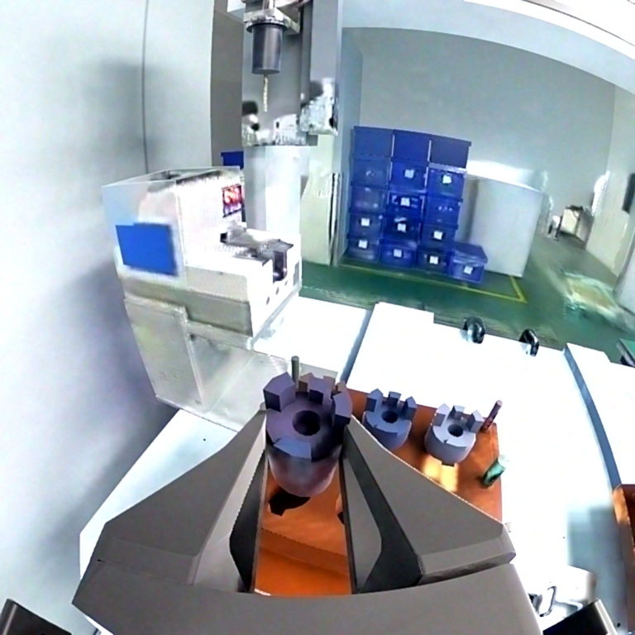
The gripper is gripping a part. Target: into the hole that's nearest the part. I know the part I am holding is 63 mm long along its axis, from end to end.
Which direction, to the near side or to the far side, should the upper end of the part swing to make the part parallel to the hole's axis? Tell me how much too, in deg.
Far side, 12 degrees

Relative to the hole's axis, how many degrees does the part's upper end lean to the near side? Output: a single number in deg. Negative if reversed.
12
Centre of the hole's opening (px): (286, 487)
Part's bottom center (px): (302, 469)
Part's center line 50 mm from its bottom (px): (304, 423)
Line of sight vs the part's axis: 19 degrees
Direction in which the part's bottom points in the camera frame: [-0.05, 0.72, 0.69]
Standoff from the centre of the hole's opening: 21 mm
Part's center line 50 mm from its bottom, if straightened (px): (303, 400)
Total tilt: 12 degrees
